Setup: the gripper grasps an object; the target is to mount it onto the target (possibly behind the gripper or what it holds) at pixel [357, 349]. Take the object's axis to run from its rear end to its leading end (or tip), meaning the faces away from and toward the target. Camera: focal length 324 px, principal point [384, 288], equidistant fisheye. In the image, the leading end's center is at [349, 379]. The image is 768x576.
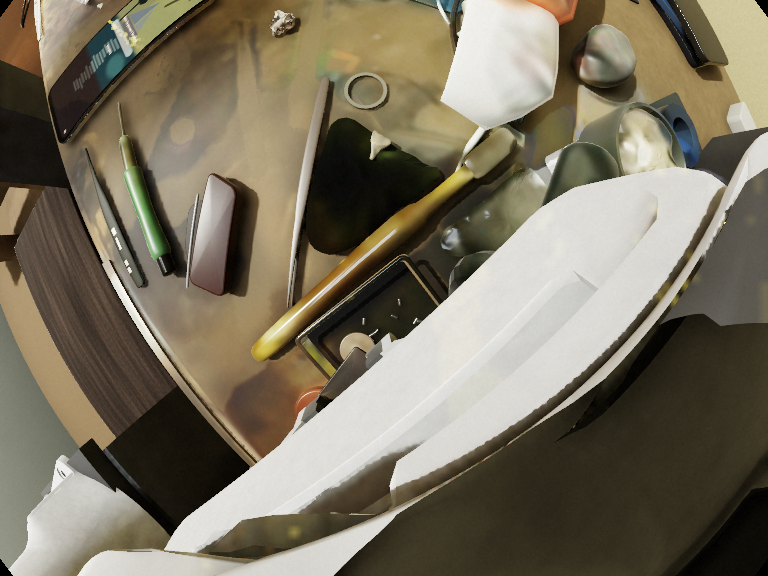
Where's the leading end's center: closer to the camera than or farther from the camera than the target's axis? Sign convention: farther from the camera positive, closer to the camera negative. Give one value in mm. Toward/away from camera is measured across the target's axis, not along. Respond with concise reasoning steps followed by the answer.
Leading end at [349, 379], target at [357, 349]
Gap along the axis ≈ 33.4 mm
Pushed straight on, it lands at [352, 354]
Its miss has a component of 4.8 px farther from the camera
Scale that way ≈ 1.69 px/mm
Offset = 4.8 / 1.69 = 2.8 mm
Answer: 2.8
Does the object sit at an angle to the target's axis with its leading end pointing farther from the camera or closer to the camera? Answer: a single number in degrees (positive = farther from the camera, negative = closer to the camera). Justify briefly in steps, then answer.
If it were straight, the object would be seen about 25° from end-on
It's seen about 25° from end-on
Its rear end leans 25 - 25 = 0°
Answer: 0
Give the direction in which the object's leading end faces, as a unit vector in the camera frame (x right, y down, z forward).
[-0.07, -0.16, 0.99]
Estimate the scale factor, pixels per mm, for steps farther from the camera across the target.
1.7
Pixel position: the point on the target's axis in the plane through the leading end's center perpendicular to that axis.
[355, 374]
